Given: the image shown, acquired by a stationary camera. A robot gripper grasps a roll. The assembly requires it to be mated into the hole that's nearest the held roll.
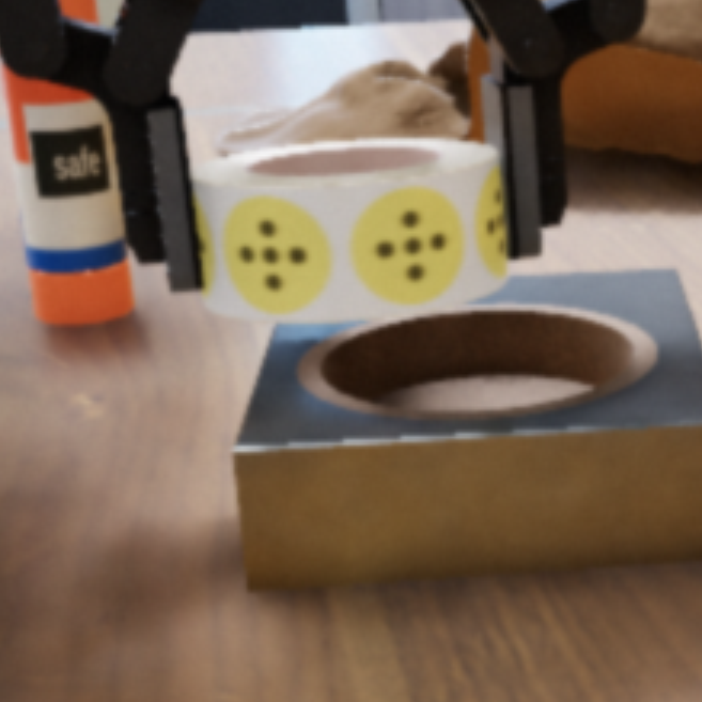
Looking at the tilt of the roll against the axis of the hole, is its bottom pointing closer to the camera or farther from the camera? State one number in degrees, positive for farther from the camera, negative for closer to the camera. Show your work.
If it were straight, the roll would be seen about 74° from end-on
It's seen about 78° from end-on
Its rear end leans 78 - 74 = 4° farther from the camera, so its bottom points closer to the camera
Final answer: -4
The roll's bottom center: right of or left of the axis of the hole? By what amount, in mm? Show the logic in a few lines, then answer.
Bottom at (358, 288), hole at (479, 356)
Gap along the axis ≈ 17.6 mm
Pushed straight in, it lands at (365, 366)
Its miss has a component of 115.0 px left
Scale that way ≈ 4.69 px/mm
Offset = 115.0 / 4.69 = 24.5 mm
Final answer: left, 24.5 mm
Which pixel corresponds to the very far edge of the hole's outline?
(472, 311)
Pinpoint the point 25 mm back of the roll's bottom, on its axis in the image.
(346, 172)
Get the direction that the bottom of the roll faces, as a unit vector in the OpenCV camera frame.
[0.04, 0.96, 0.26]
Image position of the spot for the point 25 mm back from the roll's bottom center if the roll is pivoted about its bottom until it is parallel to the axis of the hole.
(349, 174)
